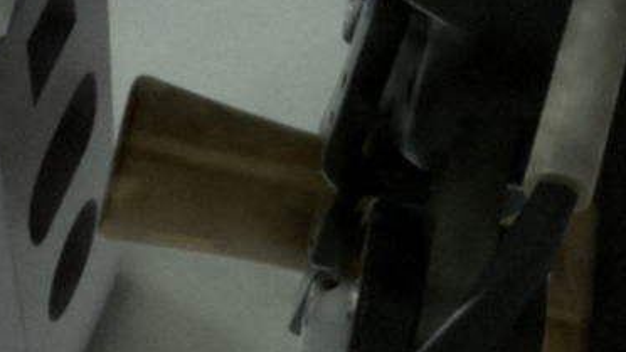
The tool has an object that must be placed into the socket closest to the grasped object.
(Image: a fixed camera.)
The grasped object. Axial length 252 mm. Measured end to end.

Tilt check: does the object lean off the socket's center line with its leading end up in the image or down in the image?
Down

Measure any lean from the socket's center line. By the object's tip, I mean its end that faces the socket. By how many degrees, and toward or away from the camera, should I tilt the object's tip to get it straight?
13 degrees, away from the camera.

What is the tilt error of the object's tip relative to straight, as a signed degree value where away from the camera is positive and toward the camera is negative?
-13°

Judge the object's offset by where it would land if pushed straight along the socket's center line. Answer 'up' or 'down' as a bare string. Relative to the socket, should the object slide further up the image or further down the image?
down

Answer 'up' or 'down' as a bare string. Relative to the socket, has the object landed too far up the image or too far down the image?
up
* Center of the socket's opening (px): [64, 158]
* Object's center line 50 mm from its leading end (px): [354, 215]
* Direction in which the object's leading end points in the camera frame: [-0.96, -0.24, -0.14]
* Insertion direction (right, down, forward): [-0.95, -0.30, 0.08]
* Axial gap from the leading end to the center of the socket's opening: 9 mm
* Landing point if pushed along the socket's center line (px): [72, 141]
